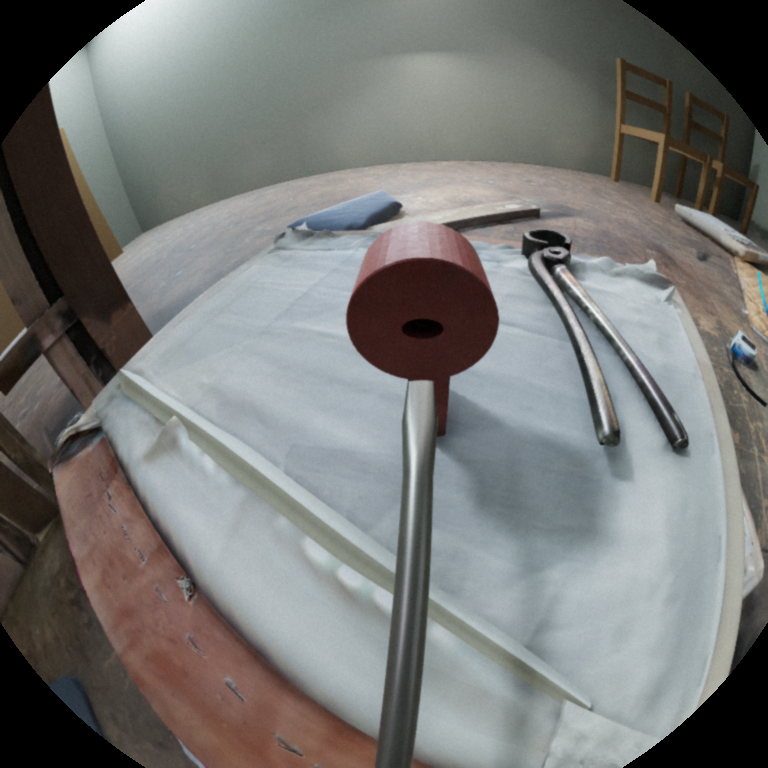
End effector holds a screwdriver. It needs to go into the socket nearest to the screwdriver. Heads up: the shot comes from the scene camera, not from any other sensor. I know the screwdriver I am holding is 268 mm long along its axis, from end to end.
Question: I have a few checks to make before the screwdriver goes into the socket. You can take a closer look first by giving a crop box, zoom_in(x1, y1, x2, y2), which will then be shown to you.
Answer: zoom_in(340, 310, 530, 500)
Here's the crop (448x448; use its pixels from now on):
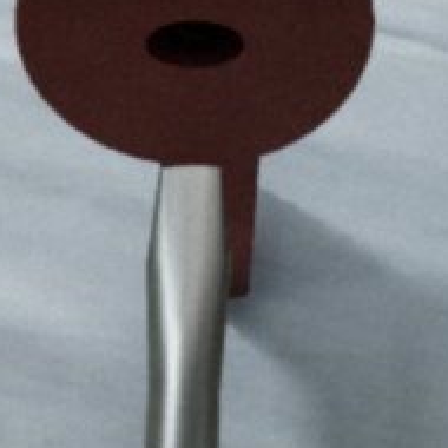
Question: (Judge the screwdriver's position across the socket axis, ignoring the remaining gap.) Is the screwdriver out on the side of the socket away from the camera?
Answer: Yes
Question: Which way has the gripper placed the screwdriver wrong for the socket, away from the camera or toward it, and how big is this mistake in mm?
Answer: Away from the camera, 5.7 mm.
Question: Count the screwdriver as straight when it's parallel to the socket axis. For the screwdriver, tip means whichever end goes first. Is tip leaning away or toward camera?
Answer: toward
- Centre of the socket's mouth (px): (194, 44)
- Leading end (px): (190, 169)
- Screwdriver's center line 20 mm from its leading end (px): (186, 309)
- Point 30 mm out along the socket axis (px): (194, 216)
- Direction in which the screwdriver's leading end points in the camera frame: [0.09, -0.77, 0.63]
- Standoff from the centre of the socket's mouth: 17.8 mm
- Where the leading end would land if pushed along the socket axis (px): (191, 76)
